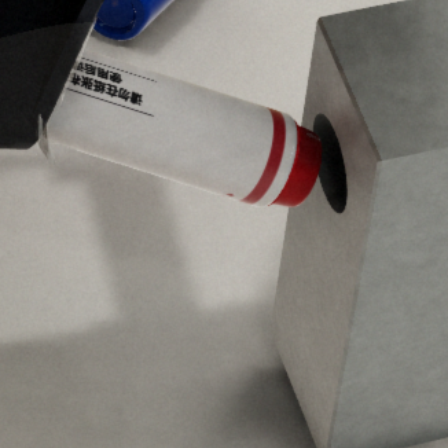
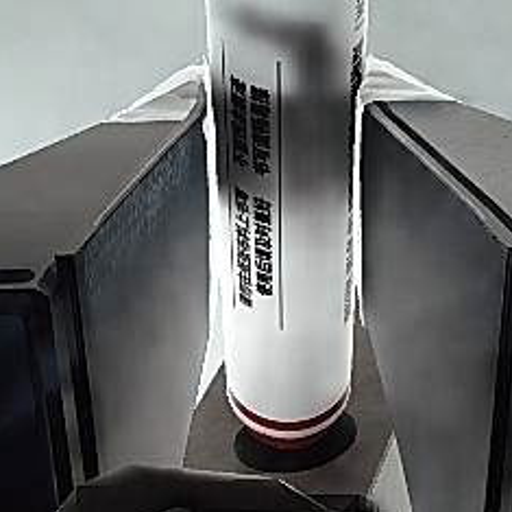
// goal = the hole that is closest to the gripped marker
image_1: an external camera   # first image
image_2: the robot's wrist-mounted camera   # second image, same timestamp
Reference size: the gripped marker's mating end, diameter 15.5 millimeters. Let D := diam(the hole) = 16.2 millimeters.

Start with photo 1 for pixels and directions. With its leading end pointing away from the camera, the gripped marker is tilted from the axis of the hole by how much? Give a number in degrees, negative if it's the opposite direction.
12

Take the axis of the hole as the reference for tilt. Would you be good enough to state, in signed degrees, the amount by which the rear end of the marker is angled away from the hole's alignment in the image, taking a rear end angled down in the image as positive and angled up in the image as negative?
-27°

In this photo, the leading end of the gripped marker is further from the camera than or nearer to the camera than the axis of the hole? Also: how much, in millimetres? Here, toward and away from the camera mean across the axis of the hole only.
nearer, 0.2 mm

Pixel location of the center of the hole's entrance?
(329, 163)

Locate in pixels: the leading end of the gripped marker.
(305, 169)

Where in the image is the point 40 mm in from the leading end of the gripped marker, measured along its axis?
(77, 97)

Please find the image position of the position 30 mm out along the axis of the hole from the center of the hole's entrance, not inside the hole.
(148, 201)

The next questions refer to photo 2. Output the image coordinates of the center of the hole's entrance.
(295, 437)

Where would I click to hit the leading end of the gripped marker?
(288, 410)

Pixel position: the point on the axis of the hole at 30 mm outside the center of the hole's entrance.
(255, 230)

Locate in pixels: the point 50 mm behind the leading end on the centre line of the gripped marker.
(286, 165)

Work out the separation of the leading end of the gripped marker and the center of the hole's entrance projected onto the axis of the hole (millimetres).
4.1 mm

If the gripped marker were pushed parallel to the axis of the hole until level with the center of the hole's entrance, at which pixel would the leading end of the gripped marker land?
(293, 437)

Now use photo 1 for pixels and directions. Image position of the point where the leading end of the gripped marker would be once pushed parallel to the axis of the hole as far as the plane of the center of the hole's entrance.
(330, 164)

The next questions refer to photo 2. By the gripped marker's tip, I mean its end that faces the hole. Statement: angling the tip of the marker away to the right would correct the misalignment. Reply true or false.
true
